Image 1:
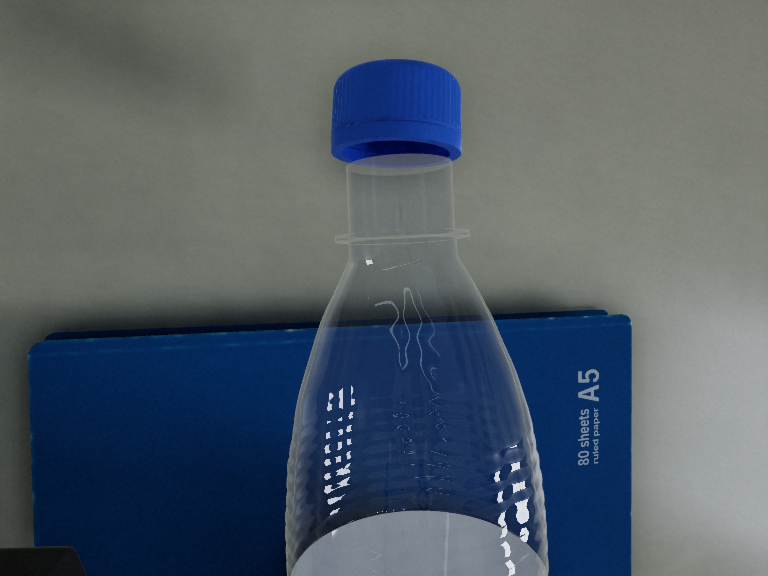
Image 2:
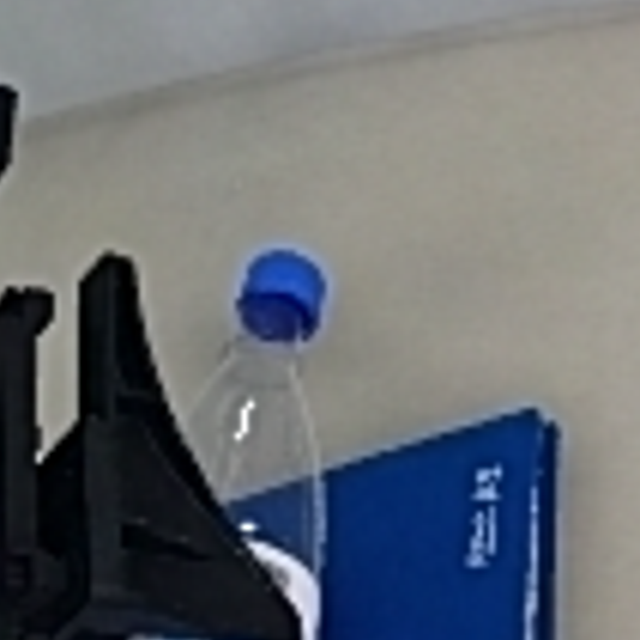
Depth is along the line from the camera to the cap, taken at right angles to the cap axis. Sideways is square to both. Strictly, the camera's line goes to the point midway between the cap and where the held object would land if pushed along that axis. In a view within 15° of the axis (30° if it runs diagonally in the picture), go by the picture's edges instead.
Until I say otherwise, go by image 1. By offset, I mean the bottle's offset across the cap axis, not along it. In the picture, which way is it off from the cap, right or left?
right

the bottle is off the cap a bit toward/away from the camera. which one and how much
toward, 3 mm

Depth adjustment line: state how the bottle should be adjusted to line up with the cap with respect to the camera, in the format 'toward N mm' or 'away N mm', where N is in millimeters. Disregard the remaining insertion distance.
away 3 mm

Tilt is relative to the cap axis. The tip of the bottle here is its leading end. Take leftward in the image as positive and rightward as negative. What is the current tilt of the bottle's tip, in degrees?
4°
